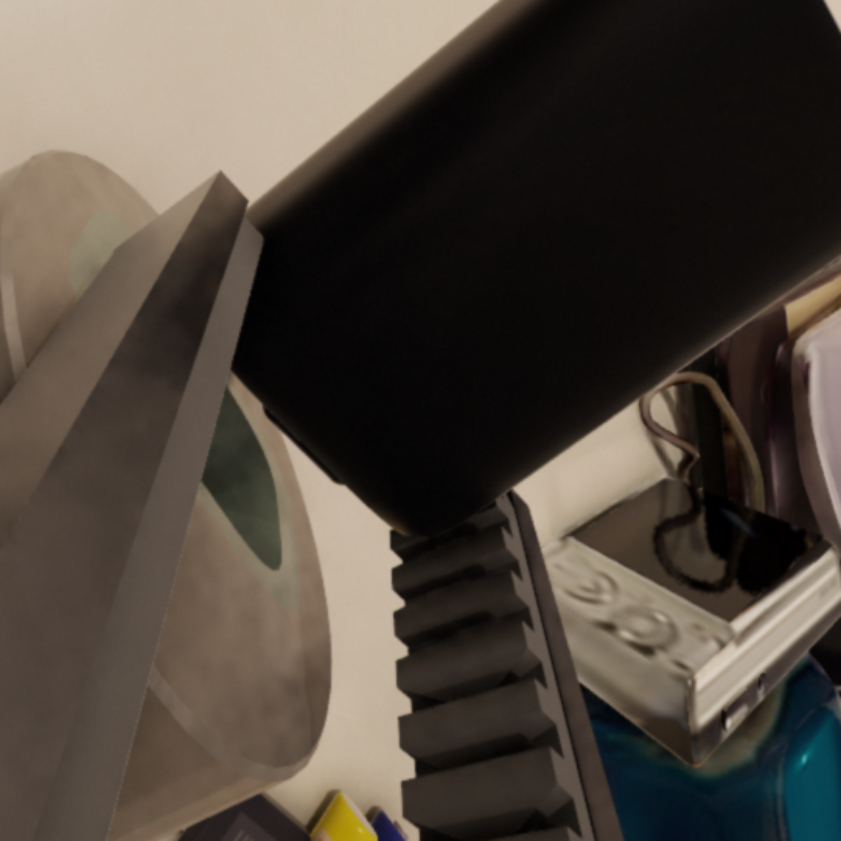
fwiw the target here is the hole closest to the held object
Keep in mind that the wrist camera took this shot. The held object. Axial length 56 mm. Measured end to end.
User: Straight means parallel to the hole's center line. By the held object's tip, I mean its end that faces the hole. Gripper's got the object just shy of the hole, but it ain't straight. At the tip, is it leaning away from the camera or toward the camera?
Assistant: Away

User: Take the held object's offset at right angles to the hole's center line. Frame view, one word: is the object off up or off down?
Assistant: down

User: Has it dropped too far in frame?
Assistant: Yes

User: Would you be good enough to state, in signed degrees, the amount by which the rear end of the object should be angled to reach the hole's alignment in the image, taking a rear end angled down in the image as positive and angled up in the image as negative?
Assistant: +10°

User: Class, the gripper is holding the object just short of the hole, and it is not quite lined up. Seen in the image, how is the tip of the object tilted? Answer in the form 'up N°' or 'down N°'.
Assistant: down 10°

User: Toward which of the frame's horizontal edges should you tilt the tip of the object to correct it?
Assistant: Toward the top edge

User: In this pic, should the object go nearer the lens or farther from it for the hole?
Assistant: Farther
